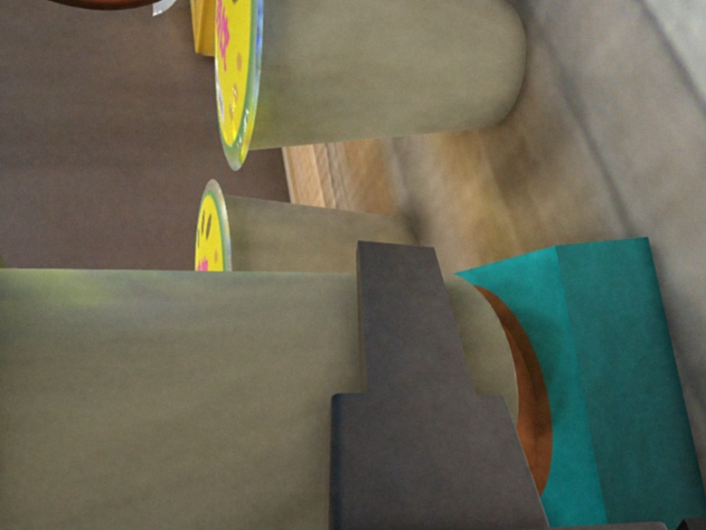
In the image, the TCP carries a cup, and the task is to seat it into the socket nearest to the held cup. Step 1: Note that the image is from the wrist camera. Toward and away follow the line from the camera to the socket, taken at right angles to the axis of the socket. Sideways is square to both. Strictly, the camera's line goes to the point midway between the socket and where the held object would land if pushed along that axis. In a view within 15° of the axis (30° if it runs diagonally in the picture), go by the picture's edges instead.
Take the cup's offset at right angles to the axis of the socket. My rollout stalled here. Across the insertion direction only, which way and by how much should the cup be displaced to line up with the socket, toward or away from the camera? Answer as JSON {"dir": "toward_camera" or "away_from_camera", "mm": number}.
{"dir": "away_from_camera", "mm": 24.7}
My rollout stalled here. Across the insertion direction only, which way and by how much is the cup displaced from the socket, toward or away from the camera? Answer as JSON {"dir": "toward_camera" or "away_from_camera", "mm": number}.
{"dir": "toward_camera", "mm": 24.7}
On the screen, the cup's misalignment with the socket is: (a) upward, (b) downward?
(a) upward
